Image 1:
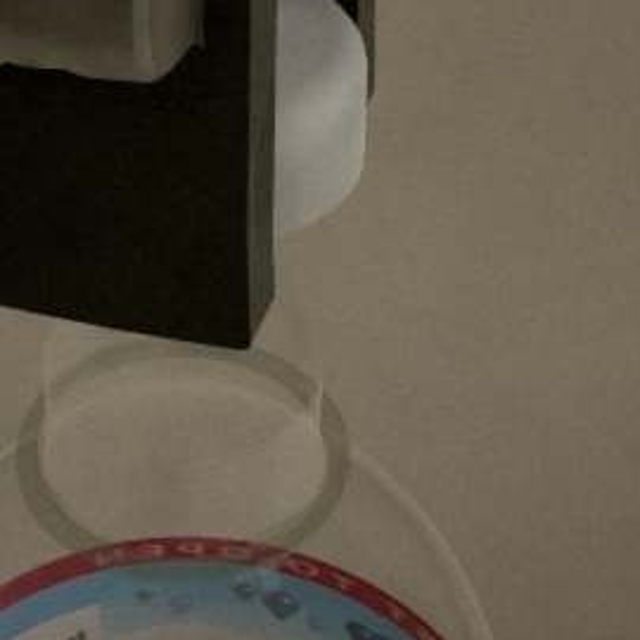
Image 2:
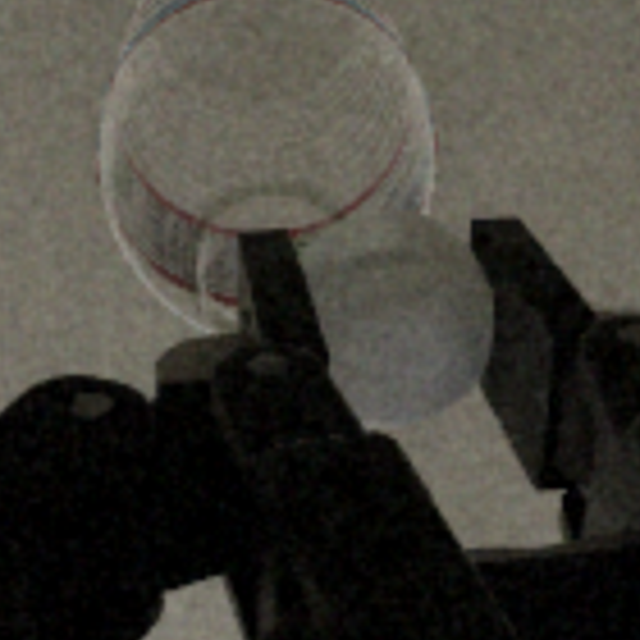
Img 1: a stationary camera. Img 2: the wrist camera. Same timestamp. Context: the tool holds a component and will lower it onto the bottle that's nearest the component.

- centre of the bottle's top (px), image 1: [182, 358]
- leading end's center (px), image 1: [191, 152]
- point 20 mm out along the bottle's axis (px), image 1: [183, 159]
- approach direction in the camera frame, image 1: [0.01, 0.80, 0.60]
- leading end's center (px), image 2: [382, 302]
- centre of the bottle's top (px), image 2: [276, 298]
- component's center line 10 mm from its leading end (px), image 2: [396, 338]
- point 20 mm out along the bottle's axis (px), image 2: [281, 370]
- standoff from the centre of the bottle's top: 0.0094 m
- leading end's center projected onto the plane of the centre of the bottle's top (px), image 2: [374, 271]
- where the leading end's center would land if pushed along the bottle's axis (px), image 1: [190, 239]
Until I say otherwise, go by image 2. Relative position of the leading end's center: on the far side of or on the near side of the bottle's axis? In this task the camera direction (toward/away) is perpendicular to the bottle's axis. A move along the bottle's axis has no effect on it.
near side
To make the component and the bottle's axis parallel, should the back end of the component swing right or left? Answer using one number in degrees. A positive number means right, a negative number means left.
-5
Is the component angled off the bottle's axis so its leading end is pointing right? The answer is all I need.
no
